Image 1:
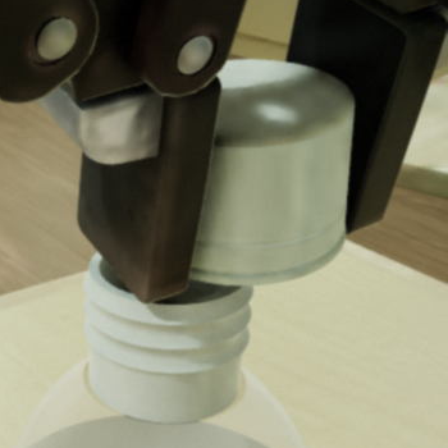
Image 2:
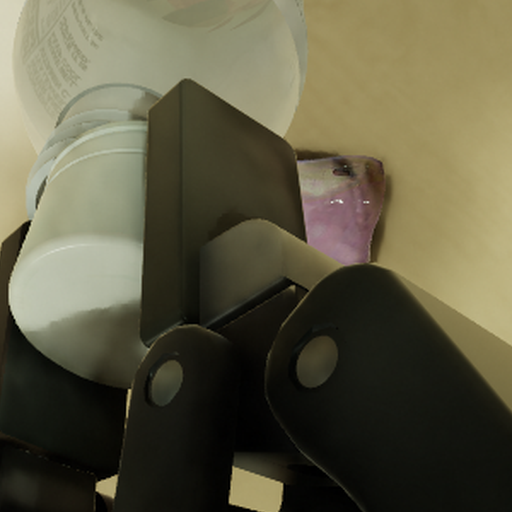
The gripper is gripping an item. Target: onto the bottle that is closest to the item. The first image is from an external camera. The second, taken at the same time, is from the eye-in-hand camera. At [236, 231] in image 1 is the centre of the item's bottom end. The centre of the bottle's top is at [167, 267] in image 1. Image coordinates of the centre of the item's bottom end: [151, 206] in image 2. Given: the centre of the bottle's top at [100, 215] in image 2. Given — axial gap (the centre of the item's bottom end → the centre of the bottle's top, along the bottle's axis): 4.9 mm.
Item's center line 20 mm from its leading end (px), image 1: [240, 115]
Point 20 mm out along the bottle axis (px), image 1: [171, 149]
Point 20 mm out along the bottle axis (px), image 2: [69, 297]
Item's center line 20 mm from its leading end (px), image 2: [124, 305]
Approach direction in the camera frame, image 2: [0.23, -0.51, 0.83]
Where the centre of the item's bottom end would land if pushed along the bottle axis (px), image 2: [156, 188]
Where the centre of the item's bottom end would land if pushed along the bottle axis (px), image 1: [234, 258]
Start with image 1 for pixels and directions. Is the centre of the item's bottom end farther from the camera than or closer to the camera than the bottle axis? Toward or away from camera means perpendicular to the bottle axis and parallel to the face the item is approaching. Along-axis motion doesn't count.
Farther
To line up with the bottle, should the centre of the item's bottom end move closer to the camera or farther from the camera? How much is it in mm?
Closer, 4 mm
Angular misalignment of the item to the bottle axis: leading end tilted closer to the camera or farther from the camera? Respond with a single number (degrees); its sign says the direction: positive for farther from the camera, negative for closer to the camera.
6
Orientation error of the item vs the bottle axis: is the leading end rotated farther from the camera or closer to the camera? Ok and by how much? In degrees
Farther, 6 degrees
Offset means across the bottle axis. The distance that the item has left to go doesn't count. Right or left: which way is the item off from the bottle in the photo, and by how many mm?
Right, 10 mm
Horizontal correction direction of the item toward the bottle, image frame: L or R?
L
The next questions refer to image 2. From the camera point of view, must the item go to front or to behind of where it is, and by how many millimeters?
To behind, 9 mm
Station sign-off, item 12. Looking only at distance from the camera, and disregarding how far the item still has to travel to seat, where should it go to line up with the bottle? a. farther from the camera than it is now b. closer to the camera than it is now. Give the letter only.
a
